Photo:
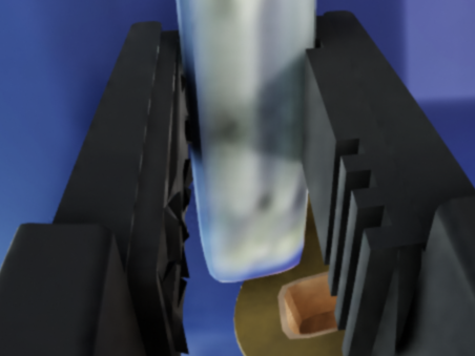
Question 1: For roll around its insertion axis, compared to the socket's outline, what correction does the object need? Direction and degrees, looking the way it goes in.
Clockwise 9°
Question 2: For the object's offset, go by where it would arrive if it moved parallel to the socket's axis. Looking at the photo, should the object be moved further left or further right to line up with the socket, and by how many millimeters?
Further right, 9 mm
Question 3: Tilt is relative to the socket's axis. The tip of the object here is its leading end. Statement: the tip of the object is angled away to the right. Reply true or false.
false
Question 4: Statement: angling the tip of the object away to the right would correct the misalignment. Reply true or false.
true
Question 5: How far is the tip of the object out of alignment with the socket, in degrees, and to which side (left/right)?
15 degrees, left
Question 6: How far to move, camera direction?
7 mm toward the camera.
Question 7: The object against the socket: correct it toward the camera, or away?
toward the camera
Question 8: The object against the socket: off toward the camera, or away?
away
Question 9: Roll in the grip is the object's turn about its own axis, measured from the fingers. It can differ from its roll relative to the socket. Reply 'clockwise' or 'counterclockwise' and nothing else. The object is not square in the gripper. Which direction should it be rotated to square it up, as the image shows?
clockwise
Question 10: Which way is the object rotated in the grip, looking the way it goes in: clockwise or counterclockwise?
counterclockwise
